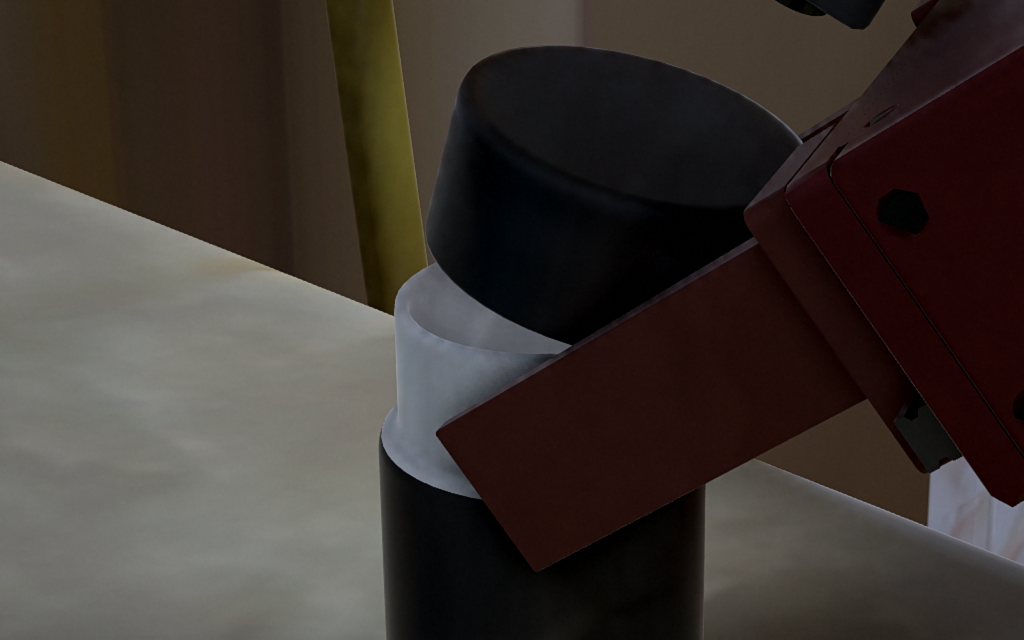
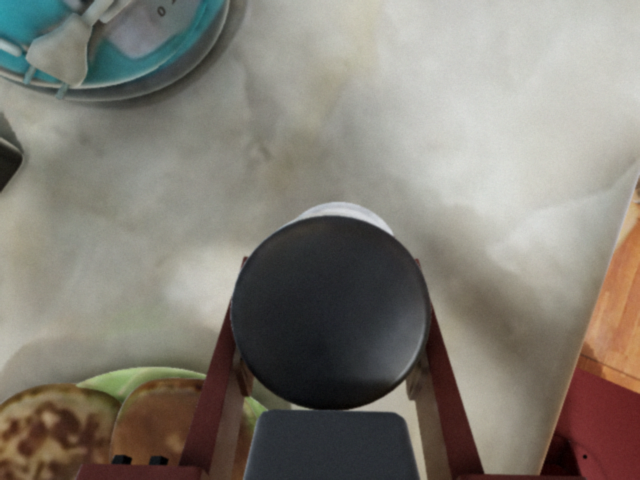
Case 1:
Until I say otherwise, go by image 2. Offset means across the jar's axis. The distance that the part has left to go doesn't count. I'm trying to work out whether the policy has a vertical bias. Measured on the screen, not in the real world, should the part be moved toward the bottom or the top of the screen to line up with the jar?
Top
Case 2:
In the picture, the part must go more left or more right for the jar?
More right
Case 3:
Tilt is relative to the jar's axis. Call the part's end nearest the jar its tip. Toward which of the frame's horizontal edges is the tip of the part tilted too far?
Toward the top edge
